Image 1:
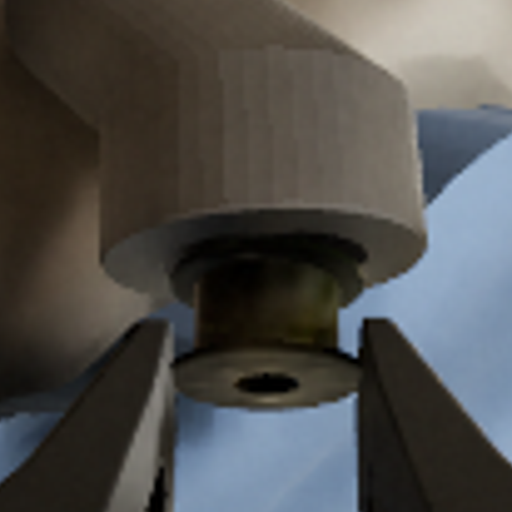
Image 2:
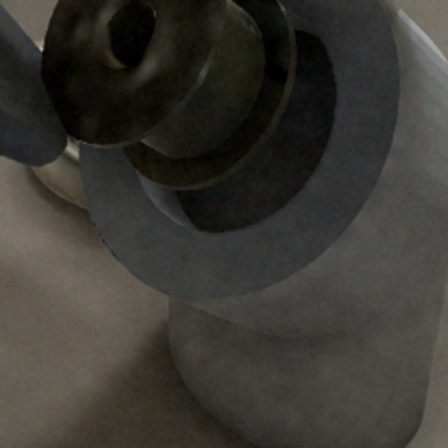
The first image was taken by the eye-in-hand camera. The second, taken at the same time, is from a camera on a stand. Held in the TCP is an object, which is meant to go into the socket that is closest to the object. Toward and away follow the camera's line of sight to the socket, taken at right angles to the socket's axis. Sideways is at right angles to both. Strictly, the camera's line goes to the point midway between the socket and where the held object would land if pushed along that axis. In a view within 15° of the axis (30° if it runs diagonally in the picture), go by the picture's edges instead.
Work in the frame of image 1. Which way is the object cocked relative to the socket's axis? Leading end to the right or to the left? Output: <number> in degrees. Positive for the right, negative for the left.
3

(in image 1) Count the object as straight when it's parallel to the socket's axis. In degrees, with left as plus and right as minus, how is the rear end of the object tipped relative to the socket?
+3°

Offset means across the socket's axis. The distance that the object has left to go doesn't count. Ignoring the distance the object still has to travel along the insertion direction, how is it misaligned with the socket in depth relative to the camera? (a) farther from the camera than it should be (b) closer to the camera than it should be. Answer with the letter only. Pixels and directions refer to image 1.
b

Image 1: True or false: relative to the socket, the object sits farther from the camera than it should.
False

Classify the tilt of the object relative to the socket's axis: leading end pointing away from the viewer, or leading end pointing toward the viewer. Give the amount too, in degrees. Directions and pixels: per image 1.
Away, 7 deg

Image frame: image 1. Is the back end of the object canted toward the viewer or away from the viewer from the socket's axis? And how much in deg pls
Toward, 7 deg
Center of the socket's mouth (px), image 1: [264, 263]
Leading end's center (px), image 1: [267, 279]
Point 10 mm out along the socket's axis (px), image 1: [269, 353]
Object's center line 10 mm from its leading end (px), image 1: [267, 368]
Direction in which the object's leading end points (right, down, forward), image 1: [0.01, -0.84, 0.55]
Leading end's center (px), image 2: [206, 85]
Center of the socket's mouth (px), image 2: [230, 116]
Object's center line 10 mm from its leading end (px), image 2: [137, 39]
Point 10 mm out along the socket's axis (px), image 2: [174, 78]
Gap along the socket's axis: 2.5 mm
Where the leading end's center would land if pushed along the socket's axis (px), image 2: [219, 94]
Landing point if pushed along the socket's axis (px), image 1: [266, 256]

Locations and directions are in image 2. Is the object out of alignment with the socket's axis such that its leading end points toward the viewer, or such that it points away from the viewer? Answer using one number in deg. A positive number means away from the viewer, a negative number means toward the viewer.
-8
